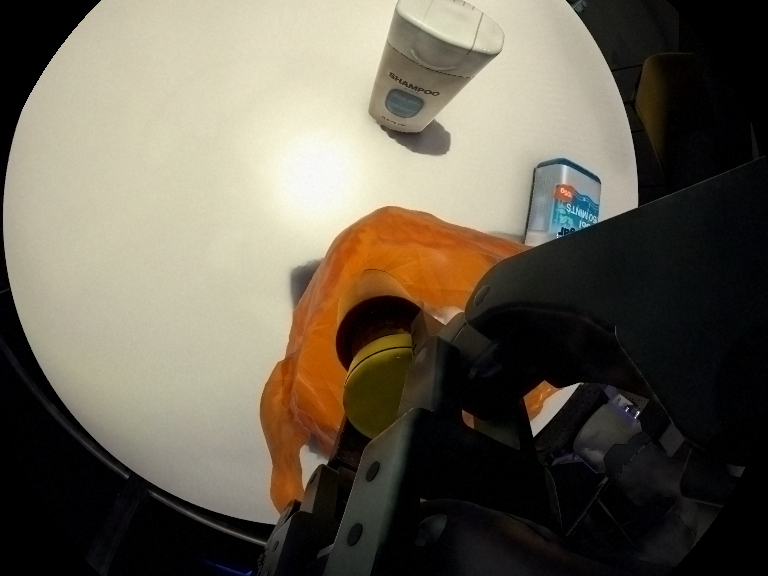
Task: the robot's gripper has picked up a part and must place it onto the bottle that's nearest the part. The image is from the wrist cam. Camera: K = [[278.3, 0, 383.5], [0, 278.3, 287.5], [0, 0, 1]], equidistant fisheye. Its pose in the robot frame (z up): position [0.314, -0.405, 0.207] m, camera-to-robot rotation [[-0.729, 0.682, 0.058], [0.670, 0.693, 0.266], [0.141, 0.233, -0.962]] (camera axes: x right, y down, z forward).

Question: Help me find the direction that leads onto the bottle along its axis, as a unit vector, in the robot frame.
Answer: [0.00, 0.00, -1.00]
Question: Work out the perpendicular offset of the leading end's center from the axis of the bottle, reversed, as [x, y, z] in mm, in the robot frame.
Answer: [1.3, 1.6, 0.0]
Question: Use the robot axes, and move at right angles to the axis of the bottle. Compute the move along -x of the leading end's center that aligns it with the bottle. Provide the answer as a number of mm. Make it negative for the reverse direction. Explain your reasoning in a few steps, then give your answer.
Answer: Move right ≈ -0.5 mm, along [-0.91, 0.42, 0.00]
Move to the far side ≈ 2.0 mm, along [0.42, 0.91, 0.00]
x: -0.5 × -0.91 + 2.0 × 0.42 = 1.3 mm
Final answer: -1.3
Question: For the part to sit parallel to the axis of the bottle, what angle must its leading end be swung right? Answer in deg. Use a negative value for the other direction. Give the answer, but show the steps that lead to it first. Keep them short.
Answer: Leading end at [400, 382]
10 mm back along its center line: [402, 398]
If it were straight, that would be at [406, 397]
The difference has a component of 4.0 px left
At about 2.93 px/mm, that's 4.0 / 2.93 = 1.4 mm
Its back end leans asin(1.4 / 10) = 8° that way, so its leading end points right
Final answer: -8
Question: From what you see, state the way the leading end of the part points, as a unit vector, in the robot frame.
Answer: [-0.11, 0.08, -0.99]
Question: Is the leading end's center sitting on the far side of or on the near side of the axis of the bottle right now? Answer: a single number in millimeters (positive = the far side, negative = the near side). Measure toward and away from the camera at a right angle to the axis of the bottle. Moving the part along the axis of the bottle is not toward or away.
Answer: -2.0
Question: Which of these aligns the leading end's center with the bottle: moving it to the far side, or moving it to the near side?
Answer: Far side
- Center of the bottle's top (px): [394, 368]
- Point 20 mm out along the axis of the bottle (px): [404, 396]
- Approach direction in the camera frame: [-0.14, -0.23, 0.96]
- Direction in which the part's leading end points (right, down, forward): [0.00, -0.25, 0.97]
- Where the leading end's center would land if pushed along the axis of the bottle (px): [394, 364]
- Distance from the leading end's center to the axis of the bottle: 2.1 mm
